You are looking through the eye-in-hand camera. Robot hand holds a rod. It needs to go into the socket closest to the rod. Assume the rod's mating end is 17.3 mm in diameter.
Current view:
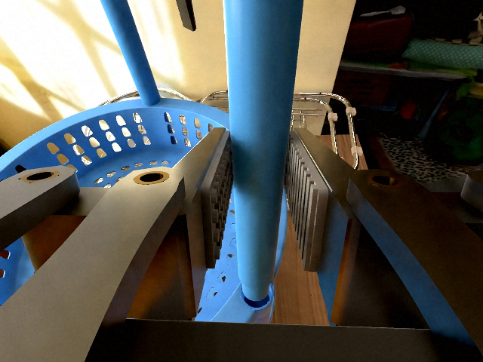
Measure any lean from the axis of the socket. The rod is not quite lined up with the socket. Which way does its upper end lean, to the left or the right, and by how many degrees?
To the right, 1.9°

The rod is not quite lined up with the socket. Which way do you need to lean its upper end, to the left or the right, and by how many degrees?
To the left, 1.9°

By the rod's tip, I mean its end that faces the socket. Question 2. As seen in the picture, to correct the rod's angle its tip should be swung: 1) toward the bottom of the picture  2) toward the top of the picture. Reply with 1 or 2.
2

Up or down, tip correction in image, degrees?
Up 12.8°
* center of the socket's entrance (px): (256, 291)
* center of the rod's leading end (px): (255, 288)
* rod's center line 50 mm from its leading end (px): (256, 239)
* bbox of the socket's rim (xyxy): [241, 276, 271, 307]
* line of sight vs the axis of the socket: 14.8 deg

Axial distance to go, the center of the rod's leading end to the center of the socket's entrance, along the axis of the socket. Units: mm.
Can't tell exactly when looking along the axis: about 0 to 13 mm. A look from the side would help.
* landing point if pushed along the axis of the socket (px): (255, 291)
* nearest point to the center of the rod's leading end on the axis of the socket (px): (256, 288)
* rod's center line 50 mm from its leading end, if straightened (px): (254, 259)
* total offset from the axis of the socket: 0.5 mm
